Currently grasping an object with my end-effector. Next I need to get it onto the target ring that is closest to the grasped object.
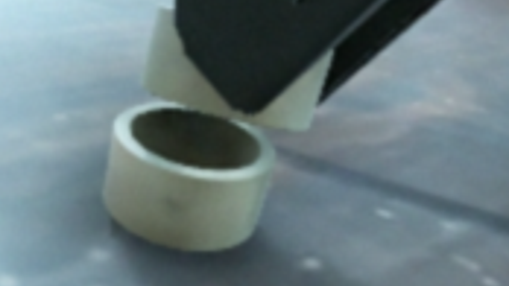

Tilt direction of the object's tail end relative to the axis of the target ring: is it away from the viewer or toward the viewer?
away
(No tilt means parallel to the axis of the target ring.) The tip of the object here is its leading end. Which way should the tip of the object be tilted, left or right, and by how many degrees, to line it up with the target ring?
Right, 2 degrees
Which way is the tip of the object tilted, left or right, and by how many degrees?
Left, 2 degrees
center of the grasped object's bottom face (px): (222, 106)
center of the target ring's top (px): (195, 136)
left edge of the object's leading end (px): (139, 84)
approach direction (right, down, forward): [-0.16, 0.83, 0.53]
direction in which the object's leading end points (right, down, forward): [-0.24, 0.92, 0.30]
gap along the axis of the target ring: 5 mm
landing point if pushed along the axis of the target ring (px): (213, 143)
